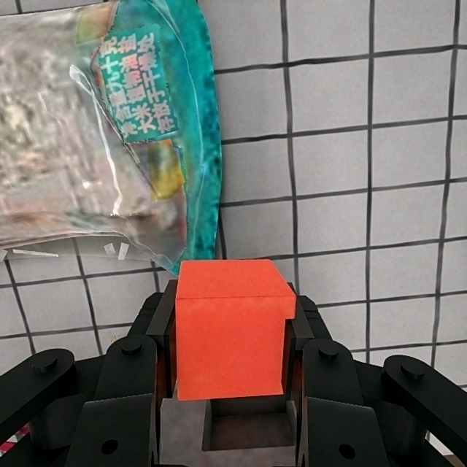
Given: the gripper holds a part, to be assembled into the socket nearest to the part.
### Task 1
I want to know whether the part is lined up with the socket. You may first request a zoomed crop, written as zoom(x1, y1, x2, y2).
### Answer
zoom(120, 197, 390, 467)
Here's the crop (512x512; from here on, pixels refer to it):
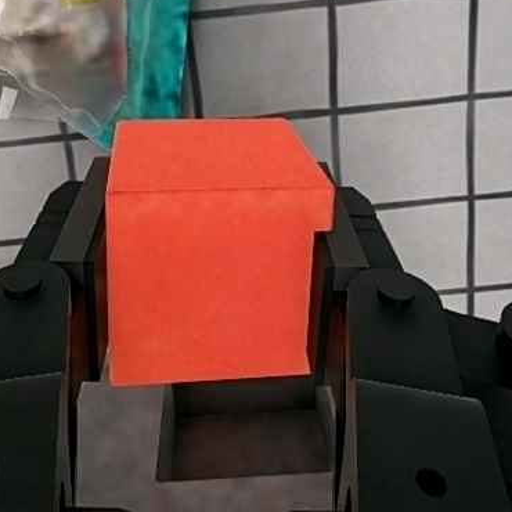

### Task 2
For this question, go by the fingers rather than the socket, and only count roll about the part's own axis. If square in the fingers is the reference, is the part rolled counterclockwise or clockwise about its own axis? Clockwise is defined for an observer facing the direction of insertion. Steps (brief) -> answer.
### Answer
Across its leading end, its midline runs from (114, 320) to (297, 311)
Square in the fingers, that would run from (115, 314) to (299, 317)
So it's rolled about 6° counterclockwise
=> Counterclockwise

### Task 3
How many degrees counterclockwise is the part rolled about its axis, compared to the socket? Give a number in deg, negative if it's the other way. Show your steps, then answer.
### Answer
Across its leading end, its midline runs from (114, 320) to (297, 311)
Matched to the socket, that would run from (115, 314) to (299, 317)
So it's rolled about 6° counterclockwise
=> 6

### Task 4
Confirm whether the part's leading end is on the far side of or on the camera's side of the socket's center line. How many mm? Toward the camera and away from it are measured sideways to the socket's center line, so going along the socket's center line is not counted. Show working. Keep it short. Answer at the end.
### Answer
Leading end at (207, 316), socket at (245, 402)
Gap along the axis ≈ 31.1 mm
Pushed straight in, it lands at (218, 444)
Its miss has a component of 39.4 px towards the camera
Scale that way ≈ 3.81 px/mm
Offset = 39.4 / 3.81 = 10.3 mm
=> 10.3 mm to the camera's side

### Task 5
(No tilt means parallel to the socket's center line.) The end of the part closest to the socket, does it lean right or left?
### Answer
It leans left.

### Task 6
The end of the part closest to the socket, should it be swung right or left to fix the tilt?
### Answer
It should be swung right.

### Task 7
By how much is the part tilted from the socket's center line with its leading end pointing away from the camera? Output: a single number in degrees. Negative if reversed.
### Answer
-1
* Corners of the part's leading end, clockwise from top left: (119, 270), (278, 263), (322, 375), (109, 389)
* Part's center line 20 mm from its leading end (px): (209, 222)
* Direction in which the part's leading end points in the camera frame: [-0.02, 0.97, 0.23]
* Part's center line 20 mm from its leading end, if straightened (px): (200, 224)
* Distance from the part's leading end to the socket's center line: 12.2 mm
